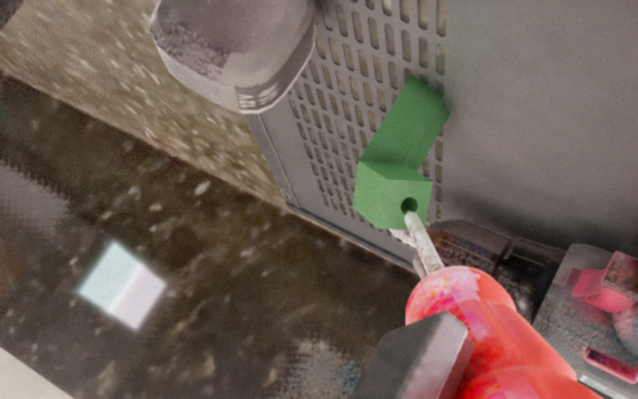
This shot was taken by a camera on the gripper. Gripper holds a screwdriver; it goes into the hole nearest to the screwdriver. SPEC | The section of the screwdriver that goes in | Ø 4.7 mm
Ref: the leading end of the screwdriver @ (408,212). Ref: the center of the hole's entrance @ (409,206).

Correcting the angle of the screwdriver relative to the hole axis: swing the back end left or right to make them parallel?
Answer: Right
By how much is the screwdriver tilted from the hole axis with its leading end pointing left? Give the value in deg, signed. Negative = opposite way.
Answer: -17
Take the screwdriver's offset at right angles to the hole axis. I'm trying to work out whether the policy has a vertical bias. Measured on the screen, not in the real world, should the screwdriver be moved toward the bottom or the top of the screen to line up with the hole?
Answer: Top
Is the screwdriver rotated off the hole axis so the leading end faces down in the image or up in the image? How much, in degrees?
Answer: Down, 2 degrees
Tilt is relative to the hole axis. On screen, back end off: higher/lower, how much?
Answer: Higher, 2°
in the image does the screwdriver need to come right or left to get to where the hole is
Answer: right
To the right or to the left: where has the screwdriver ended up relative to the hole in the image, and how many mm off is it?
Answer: To the left, 1.1 mm
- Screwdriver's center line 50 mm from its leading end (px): (429,257)
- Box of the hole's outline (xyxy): [400, 197, 417, 214]
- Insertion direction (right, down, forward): [-0.28, -0.26, 0.92]
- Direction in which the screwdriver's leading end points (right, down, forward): [0.00, -0.23, 0.97]
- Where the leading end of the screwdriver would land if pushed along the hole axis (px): (406,210)
